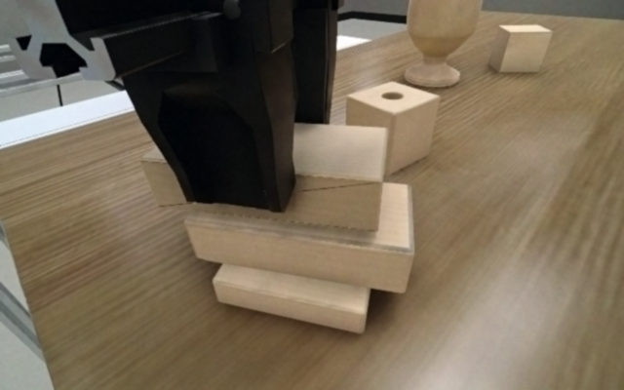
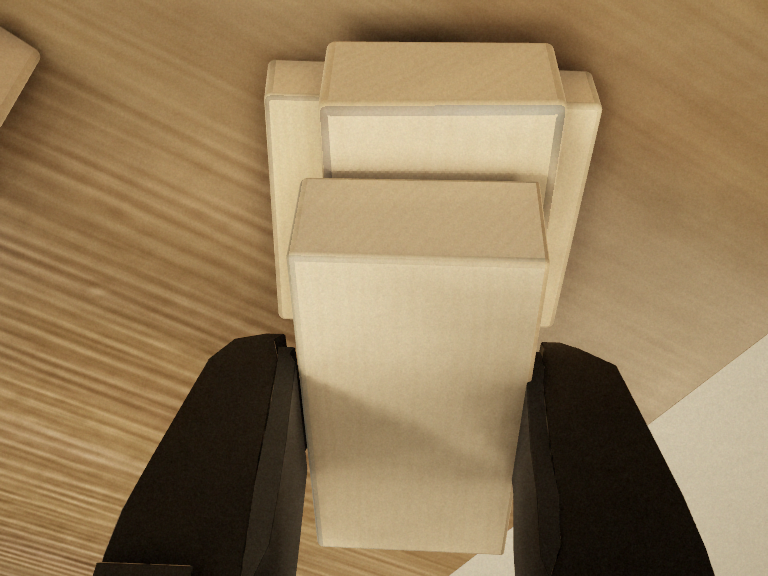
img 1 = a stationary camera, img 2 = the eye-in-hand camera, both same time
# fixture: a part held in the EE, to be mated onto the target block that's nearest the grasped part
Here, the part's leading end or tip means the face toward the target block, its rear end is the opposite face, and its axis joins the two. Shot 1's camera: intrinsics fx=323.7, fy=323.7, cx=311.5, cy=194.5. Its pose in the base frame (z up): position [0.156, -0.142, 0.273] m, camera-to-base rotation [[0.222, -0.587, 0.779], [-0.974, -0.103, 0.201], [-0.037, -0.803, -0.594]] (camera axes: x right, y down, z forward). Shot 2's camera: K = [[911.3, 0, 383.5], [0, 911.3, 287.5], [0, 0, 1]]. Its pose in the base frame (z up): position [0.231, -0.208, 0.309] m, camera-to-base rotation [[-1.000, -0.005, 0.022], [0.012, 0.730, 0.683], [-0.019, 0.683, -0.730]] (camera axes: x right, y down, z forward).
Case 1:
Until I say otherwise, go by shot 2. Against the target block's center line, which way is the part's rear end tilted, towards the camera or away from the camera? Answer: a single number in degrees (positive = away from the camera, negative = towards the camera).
+1

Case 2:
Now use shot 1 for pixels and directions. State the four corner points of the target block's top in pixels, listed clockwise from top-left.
(227, 165), (413, 182), (415, 253), (180, 221)

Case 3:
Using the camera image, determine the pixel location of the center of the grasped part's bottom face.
(276, 189)

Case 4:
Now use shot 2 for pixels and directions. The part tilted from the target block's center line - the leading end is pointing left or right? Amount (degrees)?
Right, 1°

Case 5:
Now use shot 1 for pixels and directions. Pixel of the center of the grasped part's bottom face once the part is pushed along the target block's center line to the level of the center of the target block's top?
(276, 192)

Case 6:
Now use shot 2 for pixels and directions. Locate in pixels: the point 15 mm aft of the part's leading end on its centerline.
(413, 429)

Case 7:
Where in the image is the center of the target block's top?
(435, 295)

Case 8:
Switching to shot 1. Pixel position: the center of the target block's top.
(303, 201)

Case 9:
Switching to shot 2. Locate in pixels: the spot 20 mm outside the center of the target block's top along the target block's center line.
(438, 408)

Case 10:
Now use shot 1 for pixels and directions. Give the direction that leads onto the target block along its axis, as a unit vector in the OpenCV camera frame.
[0.04, 0.80, 0.59]

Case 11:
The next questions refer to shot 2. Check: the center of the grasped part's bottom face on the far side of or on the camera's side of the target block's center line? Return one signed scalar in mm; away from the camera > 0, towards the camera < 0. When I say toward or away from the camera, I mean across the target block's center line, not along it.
+8.7

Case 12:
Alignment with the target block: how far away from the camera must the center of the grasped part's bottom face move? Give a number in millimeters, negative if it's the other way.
-8.7

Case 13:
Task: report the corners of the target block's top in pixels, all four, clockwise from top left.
(315, 104), (570, 104), (522, 433), (338, 431)

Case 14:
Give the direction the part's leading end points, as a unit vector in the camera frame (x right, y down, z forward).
[0.04, -0.69, 0.72]

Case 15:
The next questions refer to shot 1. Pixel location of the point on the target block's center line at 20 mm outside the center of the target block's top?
(299, 137)

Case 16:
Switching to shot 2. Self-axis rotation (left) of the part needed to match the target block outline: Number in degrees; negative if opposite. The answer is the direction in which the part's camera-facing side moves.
0

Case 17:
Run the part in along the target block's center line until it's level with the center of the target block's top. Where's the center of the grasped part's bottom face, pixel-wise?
(415, 339)

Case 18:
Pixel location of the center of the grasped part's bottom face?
(415, 346)

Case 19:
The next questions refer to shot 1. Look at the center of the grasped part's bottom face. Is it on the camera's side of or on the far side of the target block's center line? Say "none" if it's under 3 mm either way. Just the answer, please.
Far side

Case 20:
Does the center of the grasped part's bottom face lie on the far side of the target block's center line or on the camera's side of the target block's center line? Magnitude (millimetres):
Far side, 5.4 mm

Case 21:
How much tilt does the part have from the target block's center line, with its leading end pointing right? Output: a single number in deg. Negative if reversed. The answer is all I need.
0

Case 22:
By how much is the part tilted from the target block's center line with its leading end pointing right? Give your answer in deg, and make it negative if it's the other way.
0
